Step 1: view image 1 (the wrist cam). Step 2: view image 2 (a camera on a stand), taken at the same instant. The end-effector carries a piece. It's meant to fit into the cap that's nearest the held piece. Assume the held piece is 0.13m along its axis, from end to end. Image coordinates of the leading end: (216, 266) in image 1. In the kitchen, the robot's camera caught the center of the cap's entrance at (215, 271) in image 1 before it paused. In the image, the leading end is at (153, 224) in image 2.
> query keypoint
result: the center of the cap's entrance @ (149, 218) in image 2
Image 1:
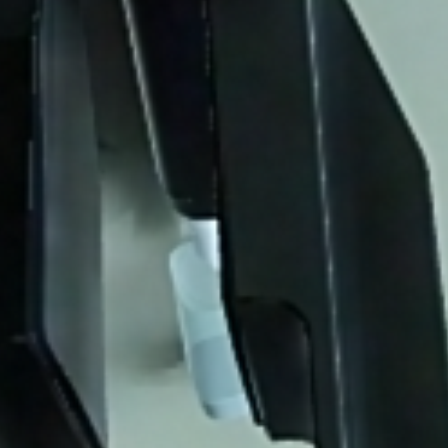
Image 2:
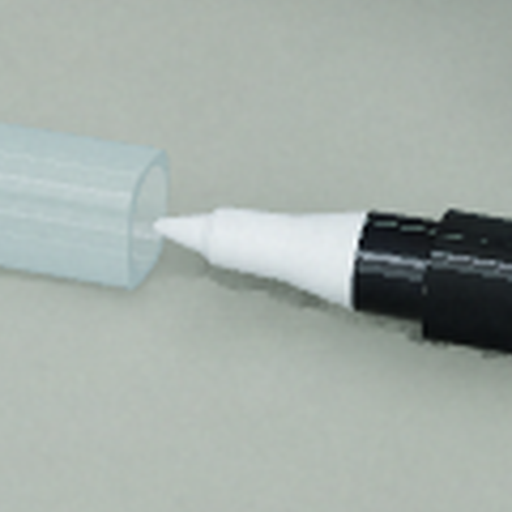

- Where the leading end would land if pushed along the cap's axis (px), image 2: (148, 224)
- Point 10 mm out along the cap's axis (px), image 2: (268, 238)
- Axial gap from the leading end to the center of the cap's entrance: 0.5 mm
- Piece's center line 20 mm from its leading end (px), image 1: (202, 178)
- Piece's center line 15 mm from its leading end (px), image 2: (333, 256)
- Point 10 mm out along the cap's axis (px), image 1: (210, 230)
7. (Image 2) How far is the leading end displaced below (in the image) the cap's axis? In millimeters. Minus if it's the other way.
0.4
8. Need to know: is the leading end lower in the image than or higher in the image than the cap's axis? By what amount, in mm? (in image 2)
Lower, 0.4 mm
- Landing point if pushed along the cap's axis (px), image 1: (216, 268)
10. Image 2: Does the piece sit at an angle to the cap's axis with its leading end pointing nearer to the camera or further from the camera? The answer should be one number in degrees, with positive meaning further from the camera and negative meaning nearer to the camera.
-1
